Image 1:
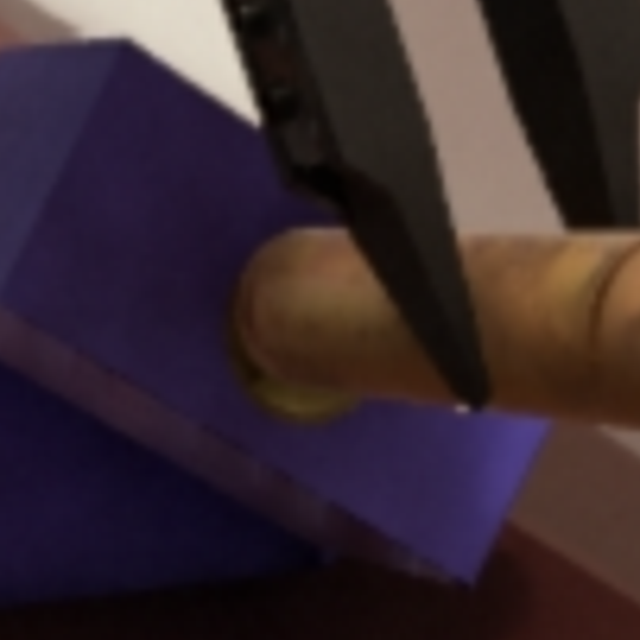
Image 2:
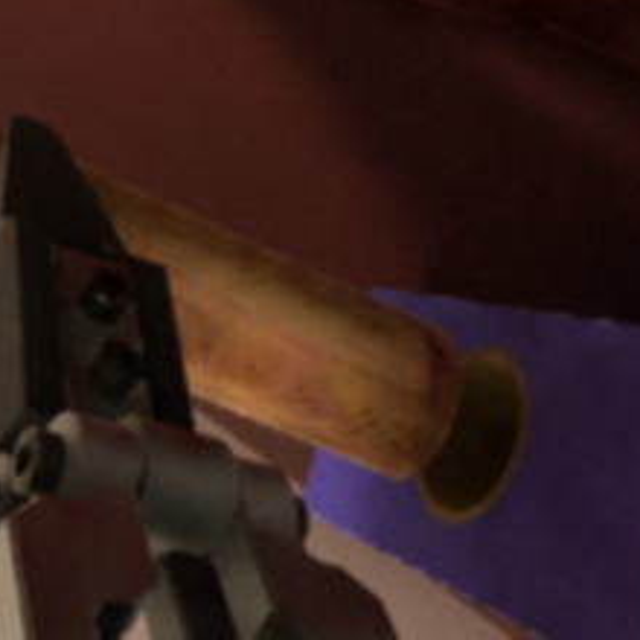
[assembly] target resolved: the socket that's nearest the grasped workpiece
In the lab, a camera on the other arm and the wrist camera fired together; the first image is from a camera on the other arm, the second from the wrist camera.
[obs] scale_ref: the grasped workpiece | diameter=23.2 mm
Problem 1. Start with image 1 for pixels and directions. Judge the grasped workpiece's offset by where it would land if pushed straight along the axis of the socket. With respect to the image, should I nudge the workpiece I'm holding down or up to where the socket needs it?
down
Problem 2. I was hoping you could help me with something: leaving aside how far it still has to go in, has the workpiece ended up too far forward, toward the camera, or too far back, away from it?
forward
